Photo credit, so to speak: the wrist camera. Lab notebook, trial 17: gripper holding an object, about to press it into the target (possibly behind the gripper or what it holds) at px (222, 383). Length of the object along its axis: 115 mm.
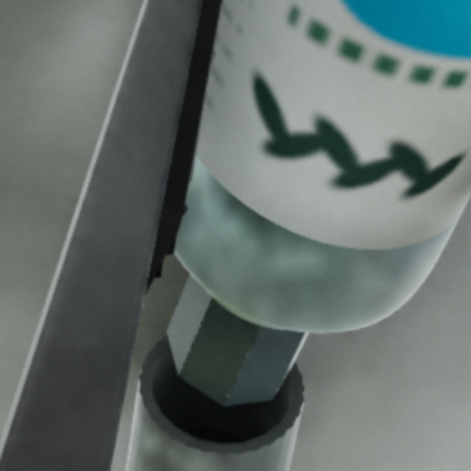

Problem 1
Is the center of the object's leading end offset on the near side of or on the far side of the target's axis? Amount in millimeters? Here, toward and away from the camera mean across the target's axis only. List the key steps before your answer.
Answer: Leading end at [230, 348], target at [222, 383]
Gap along the axis ≈ 5.0 mm
Pushed straight in, it lands at [225, 373]
Its miss has a component of 10.2 px to the far side
Scale that way ≈ 5.29 px/mm
Offset = 10.2 / 5.29 = 1.9 mm
Answer: far side, 1.9 mm
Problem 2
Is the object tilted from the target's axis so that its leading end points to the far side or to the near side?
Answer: far side
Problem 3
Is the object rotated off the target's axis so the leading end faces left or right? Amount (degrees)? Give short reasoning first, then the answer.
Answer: Leading end at [230, 348]
50 mm back along its center line: [340, 93]
If it were straight, that would be at [283, 58]
The difference has a component of 61.9 px right
At about 7.7 px/mm, that's 61.9 / 7.7 = 8.0 mm
Its rear end leans asin(8.0 / 50) = 9° that way, so its leading end points left
Answer: left, 9°
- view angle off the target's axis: 44°
